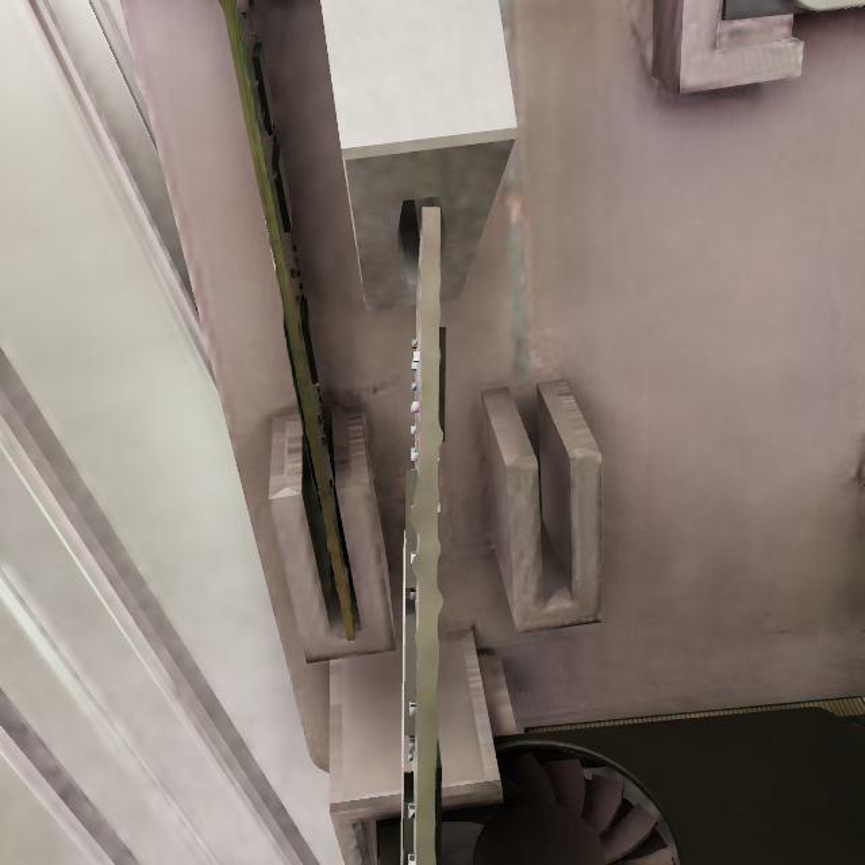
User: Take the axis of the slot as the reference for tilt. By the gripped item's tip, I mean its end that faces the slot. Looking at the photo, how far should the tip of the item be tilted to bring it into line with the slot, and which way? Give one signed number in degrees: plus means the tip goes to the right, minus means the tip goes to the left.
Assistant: -8.6°
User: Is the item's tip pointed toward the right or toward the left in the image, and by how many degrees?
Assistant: Toward the right, 8.6°
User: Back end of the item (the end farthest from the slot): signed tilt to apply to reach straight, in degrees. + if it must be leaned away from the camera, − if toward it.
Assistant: -1.6°
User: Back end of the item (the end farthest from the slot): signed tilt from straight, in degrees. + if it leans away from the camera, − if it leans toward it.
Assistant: 1.6°
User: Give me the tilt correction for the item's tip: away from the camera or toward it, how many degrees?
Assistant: Away from the camera, 1.6°
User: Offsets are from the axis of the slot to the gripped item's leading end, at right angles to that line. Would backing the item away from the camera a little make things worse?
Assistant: No
